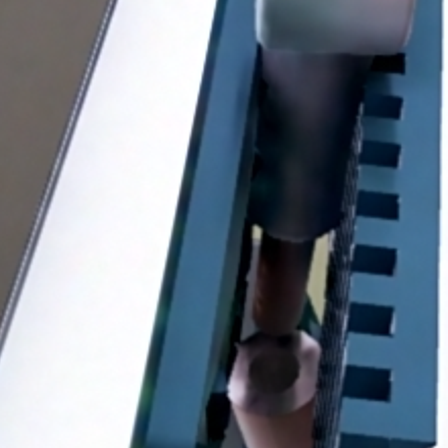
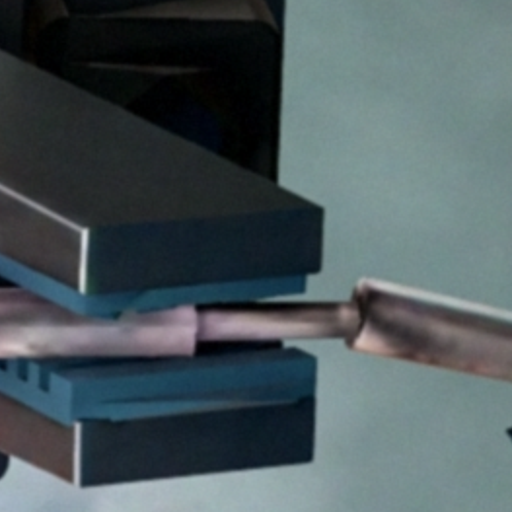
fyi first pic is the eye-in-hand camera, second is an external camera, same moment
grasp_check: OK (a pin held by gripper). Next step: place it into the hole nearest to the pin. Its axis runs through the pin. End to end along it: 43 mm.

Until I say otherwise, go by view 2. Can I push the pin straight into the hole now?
No. Swing the pin's rear end 10.8 deg up in the image and 3.1 deg towards the camera, pivoting on its leading end. Move the pin 0.6 mm up in the image and 3.6 mm away from the camera. Then push it straight in.
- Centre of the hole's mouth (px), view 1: (274, 372)
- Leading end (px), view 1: (276, 315)
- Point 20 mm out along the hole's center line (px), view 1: (231, 197)
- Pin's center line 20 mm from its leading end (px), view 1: (303, 144)
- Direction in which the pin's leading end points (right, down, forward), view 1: [-0.15, 0.62, 0.77]
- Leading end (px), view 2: (359, 319)
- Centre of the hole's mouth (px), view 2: (358, 313)
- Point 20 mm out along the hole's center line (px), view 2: (137, 272)
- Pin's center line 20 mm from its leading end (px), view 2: (130, 321)
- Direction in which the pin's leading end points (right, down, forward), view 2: [1.00, -0.01, 0.08]
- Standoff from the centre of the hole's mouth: 0.6 mm
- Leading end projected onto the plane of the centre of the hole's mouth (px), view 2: (366, 321)
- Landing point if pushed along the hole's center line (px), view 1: (277, 320)
